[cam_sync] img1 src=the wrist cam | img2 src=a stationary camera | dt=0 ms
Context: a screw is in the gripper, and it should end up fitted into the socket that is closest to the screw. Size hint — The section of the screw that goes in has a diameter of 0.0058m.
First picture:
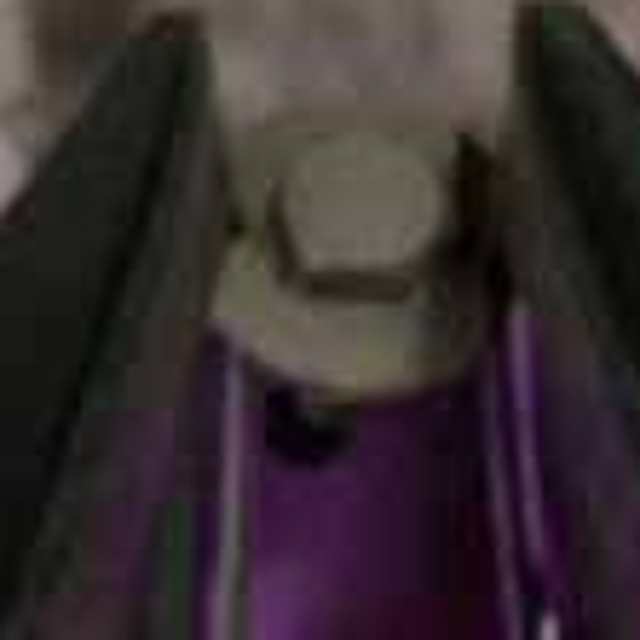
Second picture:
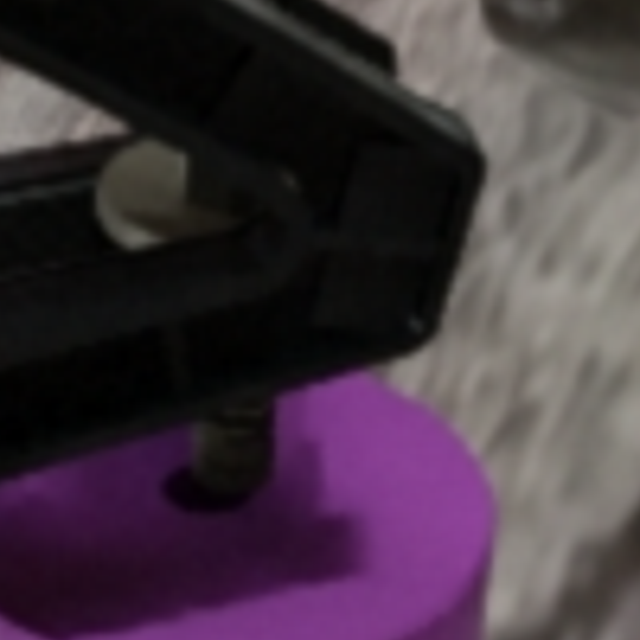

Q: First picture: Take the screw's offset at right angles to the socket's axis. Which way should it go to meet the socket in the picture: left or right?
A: Left

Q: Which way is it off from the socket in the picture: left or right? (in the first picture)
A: Right

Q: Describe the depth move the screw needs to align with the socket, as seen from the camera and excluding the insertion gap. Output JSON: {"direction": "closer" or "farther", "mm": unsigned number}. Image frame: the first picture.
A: {"direction": "closer", "mm": 1.7}

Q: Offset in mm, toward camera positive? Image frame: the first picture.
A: -1.7 mm
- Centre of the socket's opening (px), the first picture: (305, 421)
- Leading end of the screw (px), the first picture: (333, 392)
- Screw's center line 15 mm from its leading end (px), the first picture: (348, 294)
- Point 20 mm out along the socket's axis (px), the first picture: (320, 296)
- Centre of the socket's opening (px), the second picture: (207, 488)
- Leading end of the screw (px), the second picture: (232, 479)
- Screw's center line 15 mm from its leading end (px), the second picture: (242, 291)
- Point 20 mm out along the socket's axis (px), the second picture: (213, 236)
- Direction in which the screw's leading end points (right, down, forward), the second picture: [-0.15, 0.80, 0.59]
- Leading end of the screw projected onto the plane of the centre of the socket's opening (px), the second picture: (232, 500)
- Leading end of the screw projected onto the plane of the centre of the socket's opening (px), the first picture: (331, 402)
